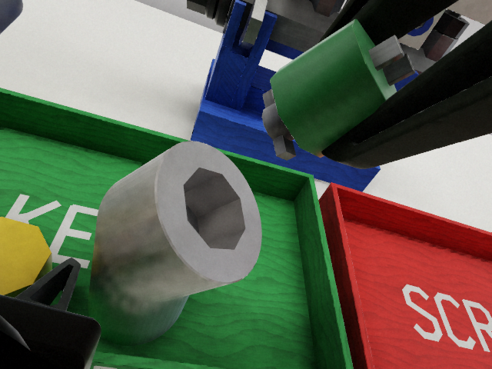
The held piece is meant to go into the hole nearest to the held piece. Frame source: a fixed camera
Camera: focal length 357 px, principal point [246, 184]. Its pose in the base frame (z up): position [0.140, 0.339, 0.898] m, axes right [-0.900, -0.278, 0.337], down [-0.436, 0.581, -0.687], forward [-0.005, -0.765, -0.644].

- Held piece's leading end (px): [273, 127]
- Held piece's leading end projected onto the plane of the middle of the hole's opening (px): [202, 166]
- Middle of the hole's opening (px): [216, 208]

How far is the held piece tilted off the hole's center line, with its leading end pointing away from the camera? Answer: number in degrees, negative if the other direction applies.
0.2

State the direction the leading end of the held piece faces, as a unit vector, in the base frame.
[0.52, 0.00, -0.85]

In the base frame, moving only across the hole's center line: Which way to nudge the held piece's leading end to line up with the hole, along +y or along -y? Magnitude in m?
+y, 0.009 m

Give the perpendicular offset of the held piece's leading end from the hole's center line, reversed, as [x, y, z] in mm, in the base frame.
[-11.7, 9.2, -7.3]

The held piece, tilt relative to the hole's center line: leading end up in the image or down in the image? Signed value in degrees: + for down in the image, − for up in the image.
0.2
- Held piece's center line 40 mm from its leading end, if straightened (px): [396, 59]
